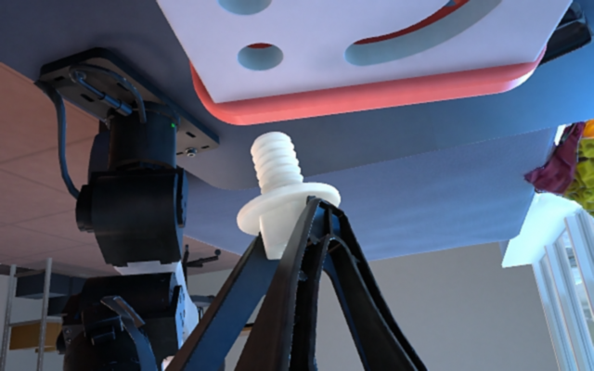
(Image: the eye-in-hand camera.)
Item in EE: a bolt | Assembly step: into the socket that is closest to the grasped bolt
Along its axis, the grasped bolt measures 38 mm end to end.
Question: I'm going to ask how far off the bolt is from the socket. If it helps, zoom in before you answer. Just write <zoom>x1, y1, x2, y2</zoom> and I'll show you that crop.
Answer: <zoom>80, 0, 370, 290</zoom>
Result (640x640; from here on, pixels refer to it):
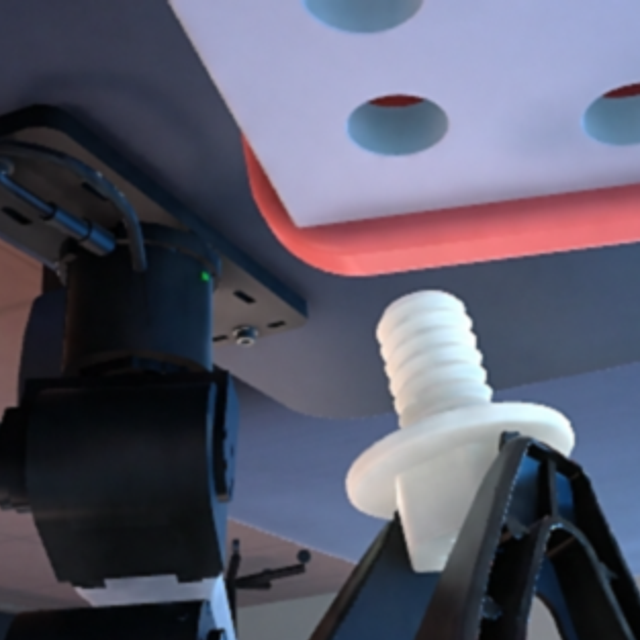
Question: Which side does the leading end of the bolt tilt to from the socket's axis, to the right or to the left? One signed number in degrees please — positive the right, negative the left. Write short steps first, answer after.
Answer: Leading end at [419, 309]
30 mm back along its center line: [468, 488]
If it were straight, that would be at [434, 500]
The difference has a component of 34.7 px to the right
At about 7.09 px/mm, that's 34.7 / 7.09 = 4.9 mm
Its rear end leans asin(4.9 / 30) = 9° that way, so its leading end points to the left
=> -9
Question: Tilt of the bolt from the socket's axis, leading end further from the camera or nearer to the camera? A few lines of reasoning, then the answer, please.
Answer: If it were straight, the bolt would be seen about 65° from end-on
It's seen about 60° from end-on
Its rear end leans 65 - 60 = 5° nearer to the camera, so its leading end points further from the camera
=> Further
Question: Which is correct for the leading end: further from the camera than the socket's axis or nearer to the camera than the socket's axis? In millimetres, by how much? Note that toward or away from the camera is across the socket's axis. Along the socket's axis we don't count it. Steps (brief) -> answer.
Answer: Leading end at [419, 309], socket at [398, 126]
Gap along the axis ≈ 26.7 mm
Pushed straight in, it lands at [407, 159]
Its miss has a component of 32.8 px further from the camera
Scale that way ≈ 3.72 px/mm
Offset = 32.8 / 3.72 = 8.8 mm
=> 8.8 mm further
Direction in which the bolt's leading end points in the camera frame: [-0.25, -0.88, 0.41]
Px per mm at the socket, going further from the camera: 3.9
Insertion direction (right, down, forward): [-0.09, -0.94, 0.34]
